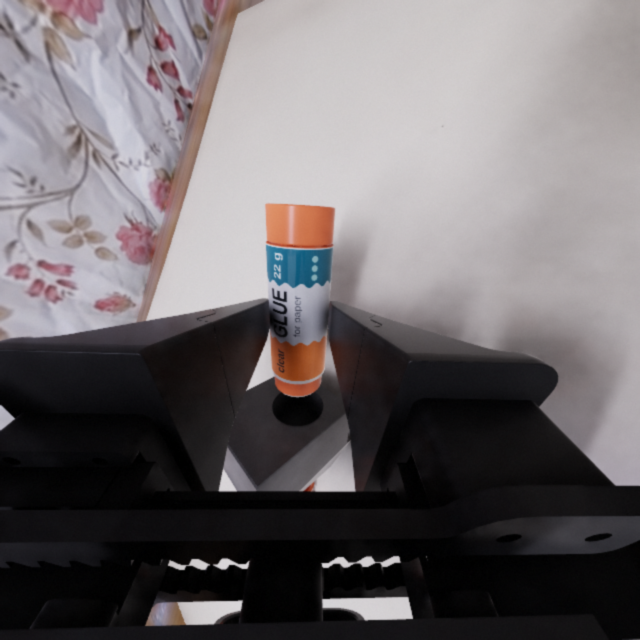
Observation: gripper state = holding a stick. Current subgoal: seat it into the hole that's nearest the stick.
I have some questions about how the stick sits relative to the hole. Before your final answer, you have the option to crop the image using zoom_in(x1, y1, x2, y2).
zoom_in(140, 190, 440, 490)
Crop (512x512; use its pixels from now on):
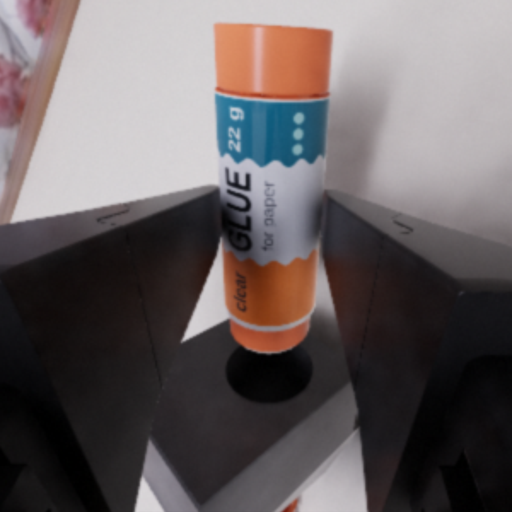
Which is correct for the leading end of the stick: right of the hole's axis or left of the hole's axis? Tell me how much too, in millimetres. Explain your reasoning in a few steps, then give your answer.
Leading end at x=270, y=329, hole at x=269, y=366
Gap along the axis ≈ 14.4 mm
Pushed straight in, it lands at x=269, y=362
Its miss has a component of 0.5 px left
Scale that way ≈ 2.94 px/mm
Offset = 0.5 / 2.94 = 0.2 mm
Answer: Left, 0.2 mm
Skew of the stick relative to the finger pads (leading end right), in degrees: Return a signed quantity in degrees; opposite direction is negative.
0
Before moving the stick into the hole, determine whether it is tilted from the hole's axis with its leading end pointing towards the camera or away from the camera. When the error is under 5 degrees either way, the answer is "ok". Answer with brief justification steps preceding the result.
If it were straight, the stick would be seen about 49° from end-on
It's seen about 49° from end-on
Its rear end leans 49 - 49 = 0°
Answer: ok
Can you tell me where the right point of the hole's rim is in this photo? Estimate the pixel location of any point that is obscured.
x=312, y=366
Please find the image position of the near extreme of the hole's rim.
x=269, y=403
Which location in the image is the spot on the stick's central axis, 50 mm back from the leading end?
x=272, y=186
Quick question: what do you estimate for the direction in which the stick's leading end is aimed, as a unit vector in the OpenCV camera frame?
[-0.05, 0.90, 0.43]
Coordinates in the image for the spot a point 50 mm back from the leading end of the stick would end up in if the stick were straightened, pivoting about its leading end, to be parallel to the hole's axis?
x=272, y=185
